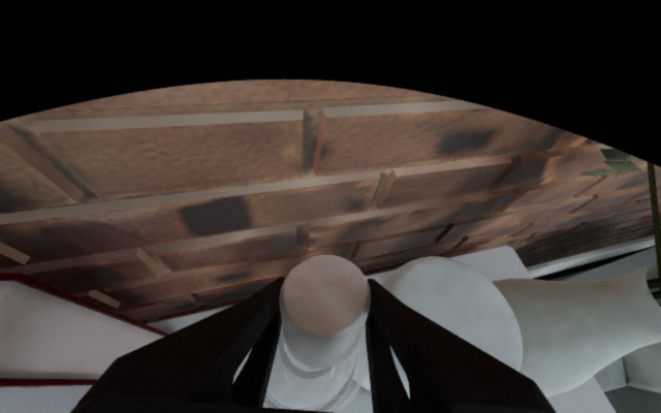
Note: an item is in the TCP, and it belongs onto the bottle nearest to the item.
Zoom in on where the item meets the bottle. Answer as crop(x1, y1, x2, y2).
crop(240, 210, 410, 380)
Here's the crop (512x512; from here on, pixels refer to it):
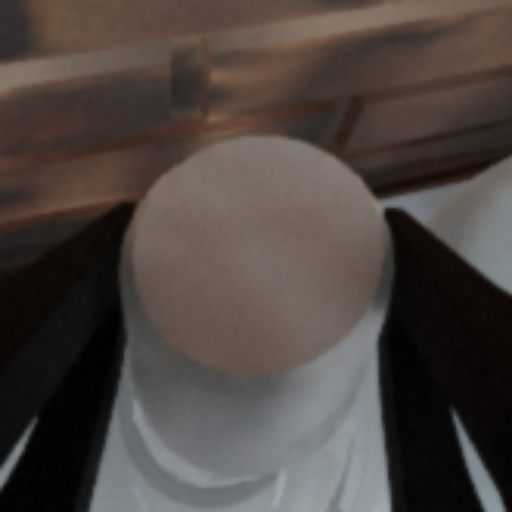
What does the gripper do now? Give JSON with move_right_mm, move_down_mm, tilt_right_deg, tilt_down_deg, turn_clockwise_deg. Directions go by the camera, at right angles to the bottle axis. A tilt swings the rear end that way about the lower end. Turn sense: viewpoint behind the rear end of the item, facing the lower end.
{"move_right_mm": -2.1, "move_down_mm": 2.2, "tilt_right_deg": 4, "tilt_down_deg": 14, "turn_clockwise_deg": 0}
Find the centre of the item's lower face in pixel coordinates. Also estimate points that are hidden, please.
[250, 340]
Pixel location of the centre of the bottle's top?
[231, 364]
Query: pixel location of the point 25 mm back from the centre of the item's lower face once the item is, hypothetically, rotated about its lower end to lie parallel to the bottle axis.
[272, 305]
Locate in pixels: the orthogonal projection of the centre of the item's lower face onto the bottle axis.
[236, 356]
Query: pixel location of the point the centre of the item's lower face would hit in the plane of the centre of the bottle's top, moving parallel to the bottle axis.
[244, 349]
